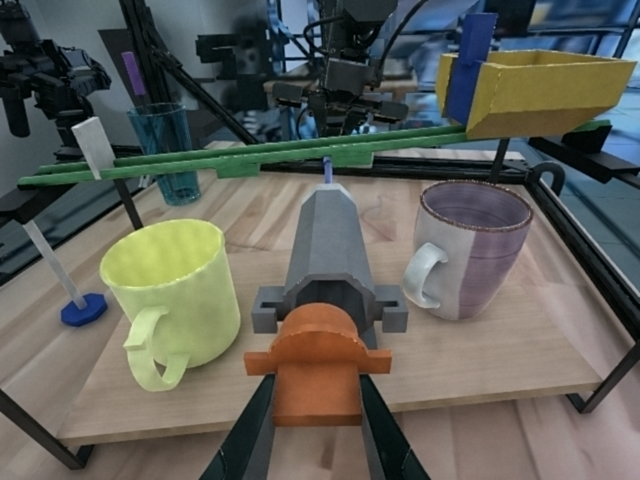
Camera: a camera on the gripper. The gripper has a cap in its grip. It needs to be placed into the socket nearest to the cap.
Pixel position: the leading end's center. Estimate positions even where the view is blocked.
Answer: (318, 329)

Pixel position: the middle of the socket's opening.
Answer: (329, 311)

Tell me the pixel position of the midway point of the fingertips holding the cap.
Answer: (317, 382)

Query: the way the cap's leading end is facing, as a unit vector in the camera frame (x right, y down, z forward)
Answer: [0.01, -0.52, 0.86]

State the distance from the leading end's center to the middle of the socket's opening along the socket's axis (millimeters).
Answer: 10 mm

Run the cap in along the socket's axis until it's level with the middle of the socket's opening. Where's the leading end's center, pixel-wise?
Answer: (318, 315)

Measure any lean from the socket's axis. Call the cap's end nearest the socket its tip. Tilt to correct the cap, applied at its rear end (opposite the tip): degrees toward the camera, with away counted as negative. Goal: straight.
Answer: 4°

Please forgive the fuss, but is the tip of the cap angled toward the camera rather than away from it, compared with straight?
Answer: Yes

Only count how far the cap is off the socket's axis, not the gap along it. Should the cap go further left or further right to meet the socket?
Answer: right

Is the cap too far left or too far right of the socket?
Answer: left

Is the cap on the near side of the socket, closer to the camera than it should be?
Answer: No

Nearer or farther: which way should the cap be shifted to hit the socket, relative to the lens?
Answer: Nearer
